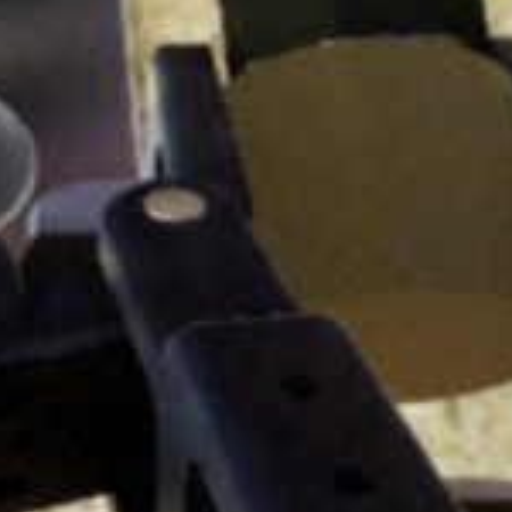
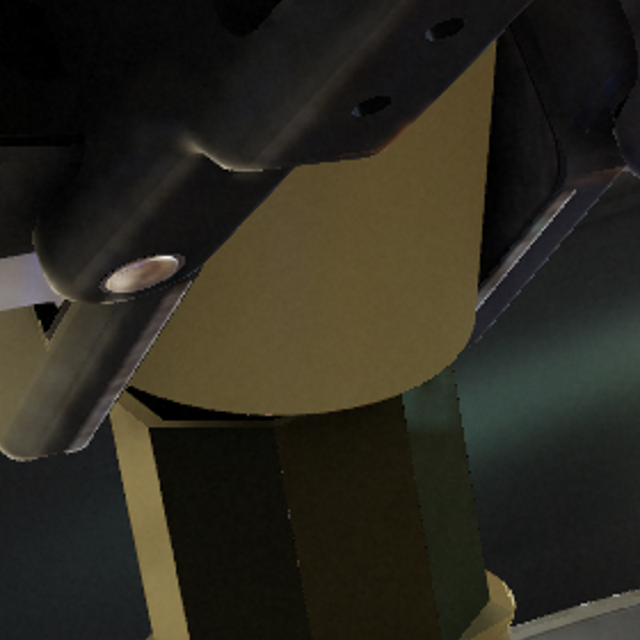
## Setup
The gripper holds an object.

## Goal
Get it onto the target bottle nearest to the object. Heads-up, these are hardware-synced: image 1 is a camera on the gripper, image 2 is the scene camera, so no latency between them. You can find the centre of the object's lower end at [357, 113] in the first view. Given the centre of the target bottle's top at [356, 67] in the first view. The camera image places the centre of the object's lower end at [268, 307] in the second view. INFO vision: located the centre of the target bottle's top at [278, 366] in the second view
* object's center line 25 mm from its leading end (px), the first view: [386, 349]
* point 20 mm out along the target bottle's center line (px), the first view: [382, 263]
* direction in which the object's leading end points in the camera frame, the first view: [0.00, -0.86, 0.52]
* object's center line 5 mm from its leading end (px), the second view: [270, 251]
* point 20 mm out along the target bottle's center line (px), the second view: [234, 120]
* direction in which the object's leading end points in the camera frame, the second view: [-0.11, 0.85, 0.51]
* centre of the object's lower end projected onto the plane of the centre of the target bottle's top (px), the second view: [278, 363]
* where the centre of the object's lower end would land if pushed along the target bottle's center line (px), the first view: [351, 69]
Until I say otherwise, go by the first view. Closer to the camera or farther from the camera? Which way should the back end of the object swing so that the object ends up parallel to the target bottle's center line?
farther
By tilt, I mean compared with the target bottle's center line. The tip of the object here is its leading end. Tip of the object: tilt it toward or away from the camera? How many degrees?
Toward, 18°
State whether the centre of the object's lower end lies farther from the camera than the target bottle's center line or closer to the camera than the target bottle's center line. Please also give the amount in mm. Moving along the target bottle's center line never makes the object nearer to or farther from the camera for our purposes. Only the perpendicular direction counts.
farther, 0.6 mm
